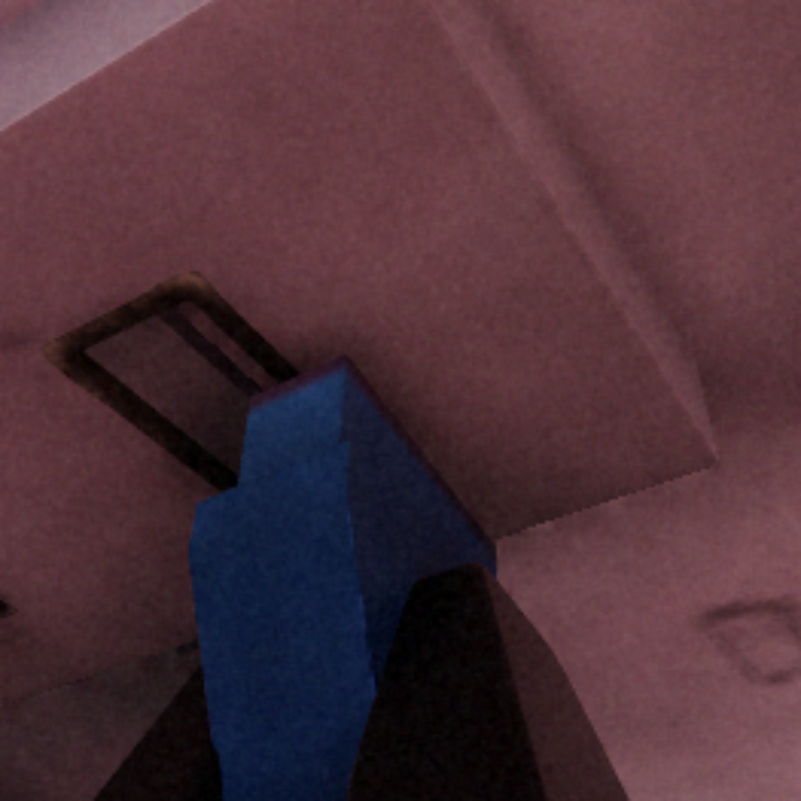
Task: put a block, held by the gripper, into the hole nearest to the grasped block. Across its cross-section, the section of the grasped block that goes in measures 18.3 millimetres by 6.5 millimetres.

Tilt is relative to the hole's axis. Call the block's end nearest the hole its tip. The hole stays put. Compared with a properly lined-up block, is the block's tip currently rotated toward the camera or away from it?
The tip is rotated 9.6° away from the camera.

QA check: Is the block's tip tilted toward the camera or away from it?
The tip is tilted 9.6° away from the camera.

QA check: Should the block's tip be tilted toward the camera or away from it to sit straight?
The tip should be tilted 9.6° toward the camera.

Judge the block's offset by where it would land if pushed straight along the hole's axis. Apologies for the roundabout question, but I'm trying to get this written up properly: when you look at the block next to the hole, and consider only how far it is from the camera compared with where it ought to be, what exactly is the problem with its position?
It's too close to the camera

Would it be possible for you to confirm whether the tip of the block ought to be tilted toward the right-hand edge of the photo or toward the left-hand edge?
It ought to be tilted toward the left-hand edge.

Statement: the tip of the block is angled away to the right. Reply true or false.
true

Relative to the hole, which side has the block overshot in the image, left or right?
Right

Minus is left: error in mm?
9.2 mm

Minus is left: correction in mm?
-9.2 mm
